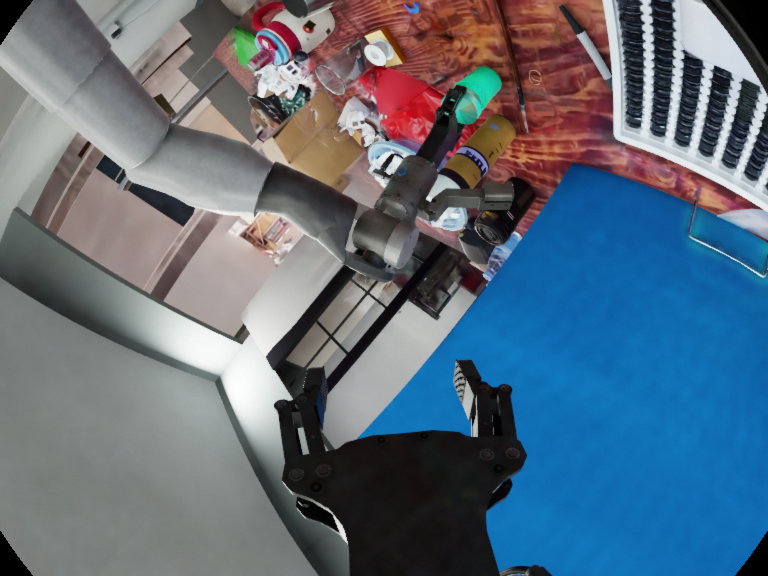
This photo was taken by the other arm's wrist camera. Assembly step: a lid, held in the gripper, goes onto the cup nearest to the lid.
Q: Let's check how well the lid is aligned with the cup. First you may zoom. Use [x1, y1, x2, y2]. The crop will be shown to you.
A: [400, 50, 500, 150]
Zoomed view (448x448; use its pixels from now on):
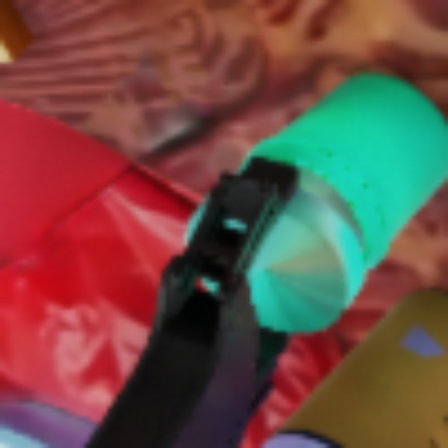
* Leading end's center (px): (281, 244)
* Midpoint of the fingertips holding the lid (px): (281, 241)
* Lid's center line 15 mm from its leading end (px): (265, 268)
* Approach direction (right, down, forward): [0.64, -0.77, 0.07]
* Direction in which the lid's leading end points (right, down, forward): [0.51, -0.85, 0.11]
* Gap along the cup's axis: 14.2 mm
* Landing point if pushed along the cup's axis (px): (301, 225)
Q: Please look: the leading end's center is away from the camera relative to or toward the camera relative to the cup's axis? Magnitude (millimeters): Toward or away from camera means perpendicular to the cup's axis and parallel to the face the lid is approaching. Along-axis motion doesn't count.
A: Unclear from this view: somewhere between 3.0 mm toward and 9.0 mm away. A closer look or another angle would help.
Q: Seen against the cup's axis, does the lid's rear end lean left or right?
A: Right
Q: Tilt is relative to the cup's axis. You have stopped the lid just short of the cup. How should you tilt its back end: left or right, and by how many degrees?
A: Left, 8°
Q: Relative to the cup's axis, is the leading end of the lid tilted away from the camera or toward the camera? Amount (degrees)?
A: Away, 4°
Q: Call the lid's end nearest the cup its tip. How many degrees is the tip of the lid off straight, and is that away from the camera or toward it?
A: 4°, away from the camera
